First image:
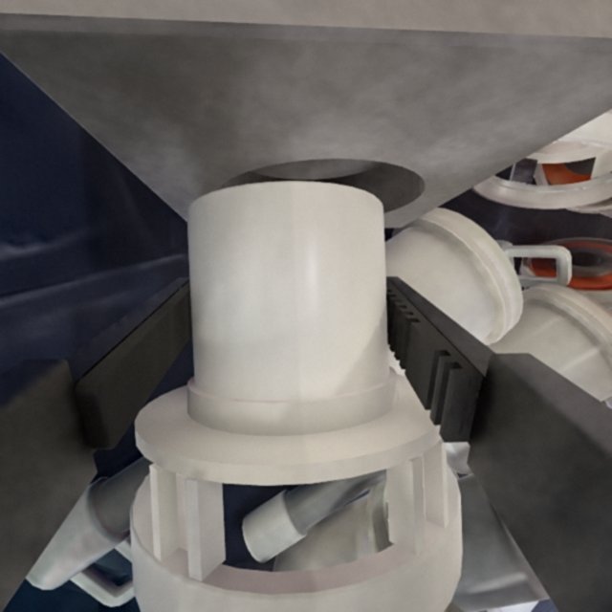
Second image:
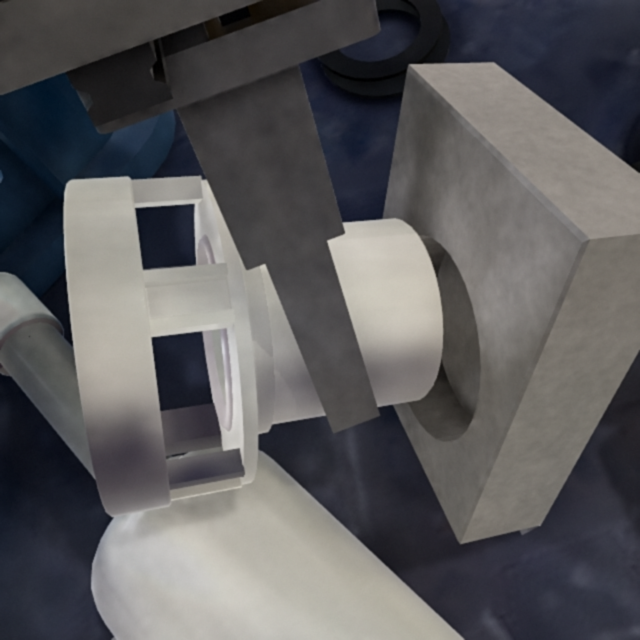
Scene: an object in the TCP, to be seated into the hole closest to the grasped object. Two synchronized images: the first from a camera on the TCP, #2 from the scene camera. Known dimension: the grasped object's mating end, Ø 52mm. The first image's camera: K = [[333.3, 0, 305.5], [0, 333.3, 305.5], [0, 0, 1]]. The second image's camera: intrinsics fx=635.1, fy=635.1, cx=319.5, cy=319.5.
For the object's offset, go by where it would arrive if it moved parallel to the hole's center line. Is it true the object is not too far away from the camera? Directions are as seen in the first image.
Yes
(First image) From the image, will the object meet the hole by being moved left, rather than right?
No
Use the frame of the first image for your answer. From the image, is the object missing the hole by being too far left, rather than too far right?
Yes
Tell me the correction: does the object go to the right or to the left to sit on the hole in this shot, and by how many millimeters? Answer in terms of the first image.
To the right, 9 millimeters
